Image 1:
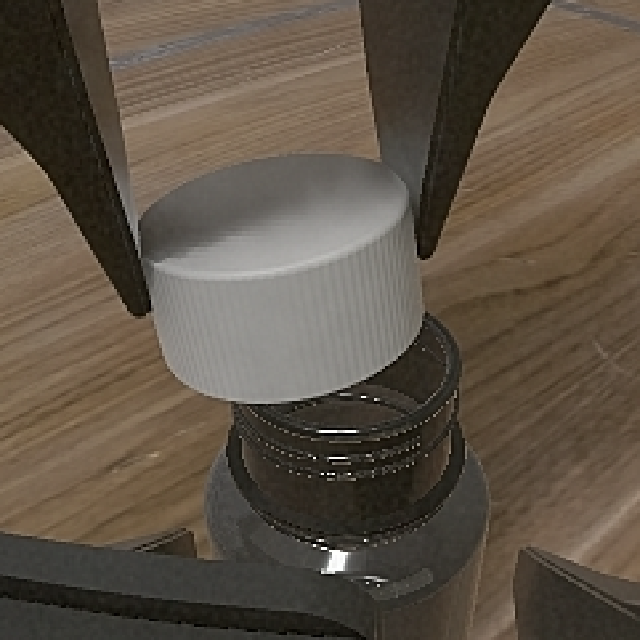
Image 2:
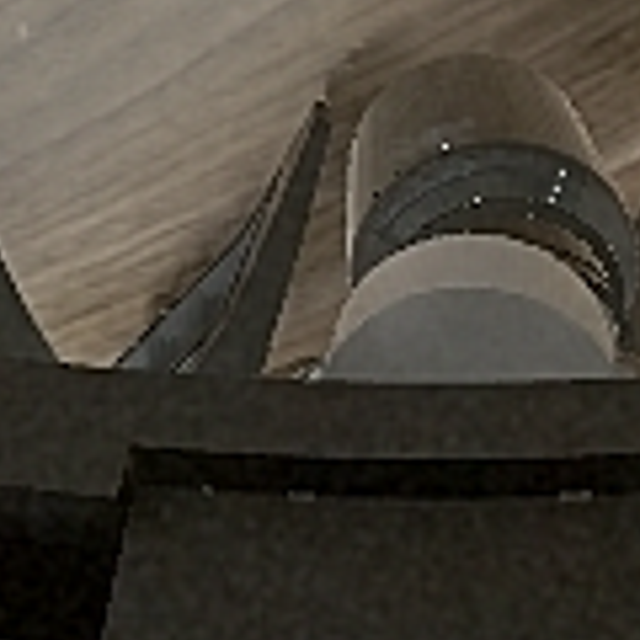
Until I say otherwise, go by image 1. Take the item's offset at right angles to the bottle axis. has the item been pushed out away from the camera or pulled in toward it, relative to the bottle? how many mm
pushed out away from the camera, 3 mm

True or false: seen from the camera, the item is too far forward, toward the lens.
False

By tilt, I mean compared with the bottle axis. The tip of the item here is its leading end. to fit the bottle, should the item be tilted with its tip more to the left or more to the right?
left

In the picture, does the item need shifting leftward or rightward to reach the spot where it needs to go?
It needs shifting rightward.

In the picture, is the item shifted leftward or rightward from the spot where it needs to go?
It's shifted leftward.

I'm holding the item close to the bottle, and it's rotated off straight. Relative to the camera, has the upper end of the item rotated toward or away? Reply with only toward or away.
away

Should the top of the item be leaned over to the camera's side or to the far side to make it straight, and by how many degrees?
To the camera's side, 4 degrees.

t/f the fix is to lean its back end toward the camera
true
